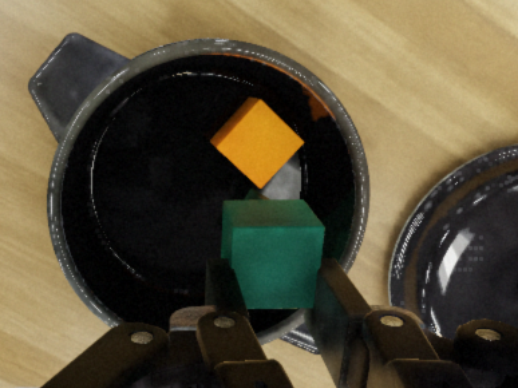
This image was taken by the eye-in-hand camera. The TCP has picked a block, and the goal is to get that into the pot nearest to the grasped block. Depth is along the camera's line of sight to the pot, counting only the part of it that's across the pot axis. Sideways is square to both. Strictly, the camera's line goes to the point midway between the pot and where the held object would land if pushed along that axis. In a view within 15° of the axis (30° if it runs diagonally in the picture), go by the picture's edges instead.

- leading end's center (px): (261,237)
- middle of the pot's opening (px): (210,213)
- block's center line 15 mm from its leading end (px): (269,255)
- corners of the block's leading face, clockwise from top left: (222,199), (304,198), (297,272), (220,273)
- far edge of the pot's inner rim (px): (281,329)
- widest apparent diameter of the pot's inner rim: 305 px
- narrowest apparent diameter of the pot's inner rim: 291 px
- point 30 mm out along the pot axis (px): (220,234)
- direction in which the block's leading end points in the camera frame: [0.00, -0.41, 0.91]
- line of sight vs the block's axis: 23°

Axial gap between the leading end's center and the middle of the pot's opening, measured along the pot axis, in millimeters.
Hard to tell from nearly end-on: about 22 to 45 mm. A side view would settle it.
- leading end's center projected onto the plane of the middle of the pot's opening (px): (242,211)

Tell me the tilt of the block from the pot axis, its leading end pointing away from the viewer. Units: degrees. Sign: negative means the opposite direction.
-4

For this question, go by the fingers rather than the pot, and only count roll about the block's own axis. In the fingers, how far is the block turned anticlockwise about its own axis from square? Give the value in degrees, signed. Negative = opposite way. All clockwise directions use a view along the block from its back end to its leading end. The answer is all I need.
1

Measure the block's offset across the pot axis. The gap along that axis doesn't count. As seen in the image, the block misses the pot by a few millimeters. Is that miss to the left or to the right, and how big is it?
To the right, 10.7 mm

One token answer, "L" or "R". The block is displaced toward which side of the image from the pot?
R

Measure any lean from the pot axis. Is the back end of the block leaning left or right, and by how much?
Left, 4°

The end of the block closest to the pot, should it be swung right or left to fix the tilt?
It should be swung left.
